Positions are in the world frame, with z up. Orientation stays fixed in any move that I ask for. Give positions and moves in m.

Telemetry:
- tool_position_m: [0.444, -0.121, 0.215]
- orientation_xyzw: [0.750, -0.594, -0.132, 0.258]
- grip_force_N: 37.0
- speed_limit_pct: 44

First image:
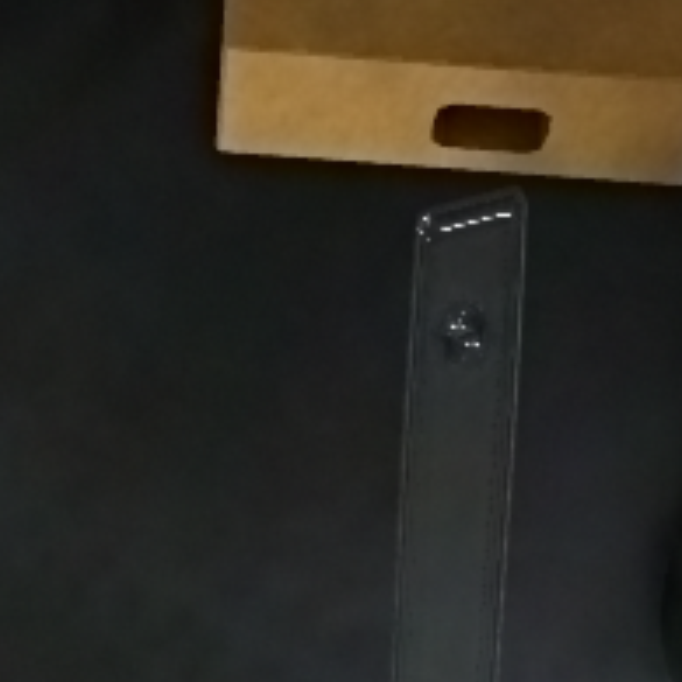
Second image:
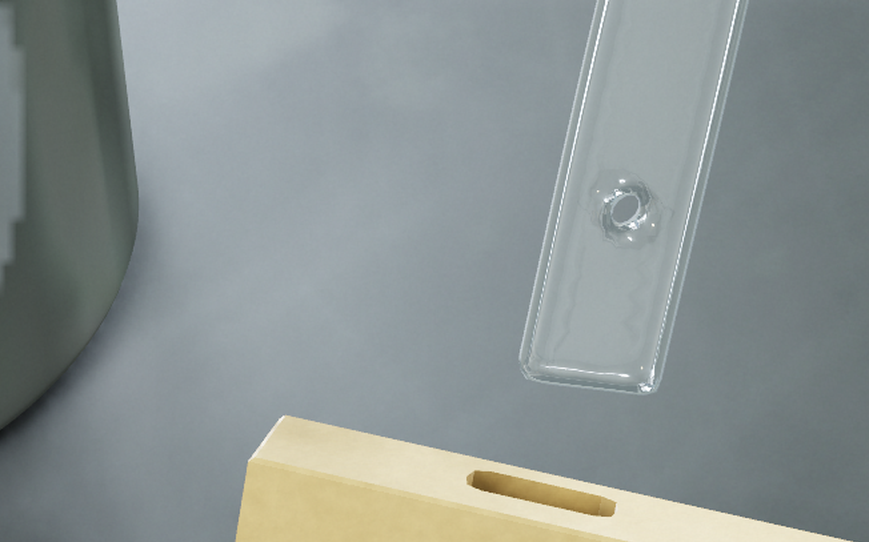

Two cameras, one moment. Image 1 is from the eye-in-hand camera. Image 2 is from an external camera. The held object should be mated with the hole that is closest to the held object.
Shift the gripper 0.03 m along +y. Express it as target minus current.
[0.000, 0.030, 0.000]
